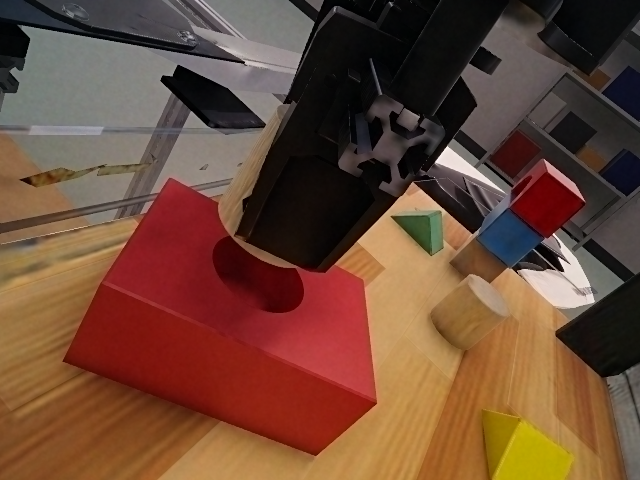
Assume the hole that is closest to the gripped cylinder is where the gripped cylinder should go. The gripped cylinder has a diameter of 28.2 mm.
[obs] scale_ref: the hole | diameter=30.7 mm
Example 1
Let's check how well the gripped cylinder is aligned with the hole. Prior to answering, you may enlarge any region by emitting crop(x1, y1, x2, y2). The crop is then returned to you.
crop(40, 120, 340, 420)
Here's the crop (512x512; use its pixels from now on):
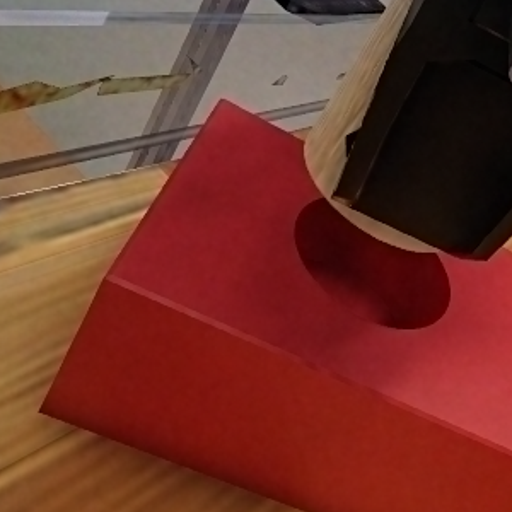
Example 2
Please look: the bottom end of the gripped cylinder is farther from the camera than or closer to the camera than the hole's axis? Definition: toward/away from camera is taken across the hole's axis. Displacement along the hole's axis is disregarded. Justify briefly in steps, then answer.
Lower end at [386, 186], hole at [376, 258]
Gap along the axis ≈ 18.0 mm
Pushed straight in, it lands at [333, 262]
Its miss has a component of 27.5 px closer to the camera
Scale that way ≈ 3.56 px/mm
Offset = 27.5 / 3.56 = 7.7 mm
=> closer
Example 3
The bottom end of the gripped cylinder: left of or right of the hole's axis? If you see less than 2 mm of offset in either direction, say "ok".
left
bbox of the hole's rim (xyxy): [294, 196, 450, 329]
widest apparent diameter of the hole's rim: 176 px
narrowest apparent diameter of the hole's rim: 105 px
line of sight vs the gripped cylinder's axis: 59 degrees
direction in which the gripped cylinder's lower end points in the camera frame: [-0.55, 0.69, 0.46]
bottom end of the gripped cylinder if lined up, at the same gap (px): [428, 186]
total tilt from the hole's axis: 1 degree
